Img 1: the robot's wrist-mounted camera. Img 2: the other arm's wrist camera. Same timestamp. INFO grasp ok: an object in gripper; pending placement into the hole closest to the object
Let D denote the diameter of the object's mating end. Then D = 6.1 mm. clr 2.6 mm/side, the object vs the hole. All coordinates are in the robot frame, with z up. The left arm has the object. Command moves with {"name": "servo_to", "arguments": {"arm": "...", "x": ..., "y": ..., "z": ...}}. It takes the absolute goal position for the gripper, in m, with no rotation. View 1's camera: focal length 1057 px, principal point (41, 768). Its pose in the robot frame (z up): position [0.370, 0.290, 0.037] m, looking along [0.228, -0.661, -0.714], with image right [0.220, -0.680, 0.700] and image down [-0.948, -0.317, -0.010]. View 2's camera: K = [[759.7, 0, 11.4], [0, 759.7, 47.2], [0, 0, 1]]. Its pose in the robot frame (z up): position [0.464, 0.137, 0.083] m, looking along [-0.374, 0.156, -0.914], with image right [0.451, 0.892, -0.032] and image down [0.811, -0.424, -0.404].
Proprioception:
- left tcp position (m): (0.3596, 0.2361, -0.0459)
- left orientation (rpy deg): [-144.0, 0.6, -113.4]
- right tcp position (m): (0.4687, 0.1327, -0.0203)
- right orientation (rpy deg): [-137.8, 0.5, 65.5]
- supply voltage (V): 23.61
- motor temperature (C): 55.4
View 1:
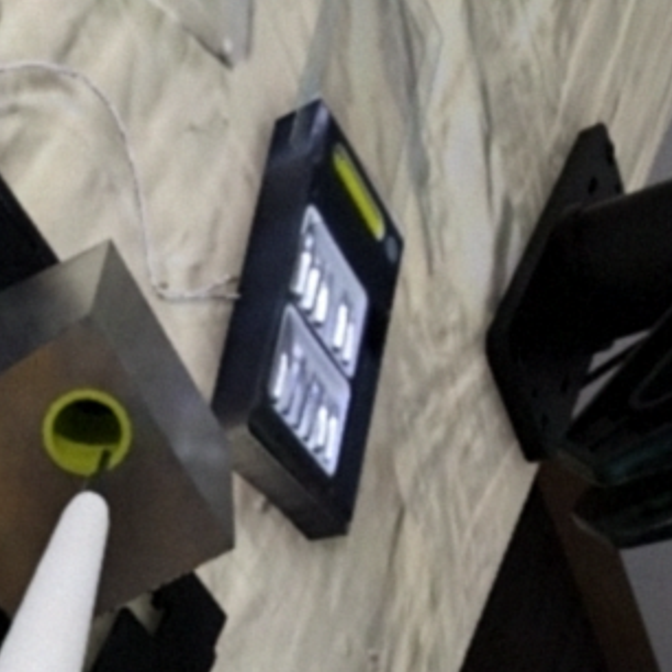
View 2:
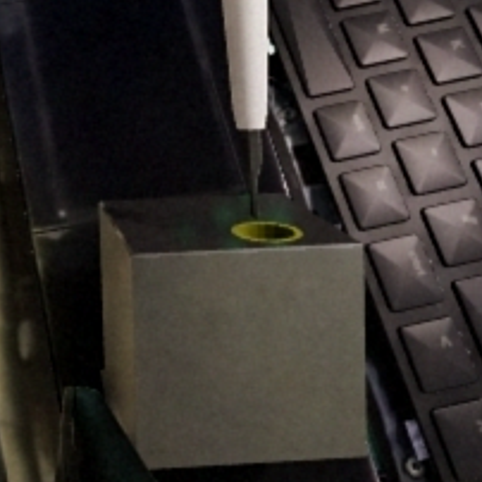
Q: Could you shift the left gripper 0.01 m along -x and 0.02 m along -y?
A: {"name": "servo_to", "arguments": {"arm": "left", "x": 0.3496, "y": 0.2161, "z": -0.0459}}
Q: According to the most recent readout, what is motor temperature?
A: 55.4 C
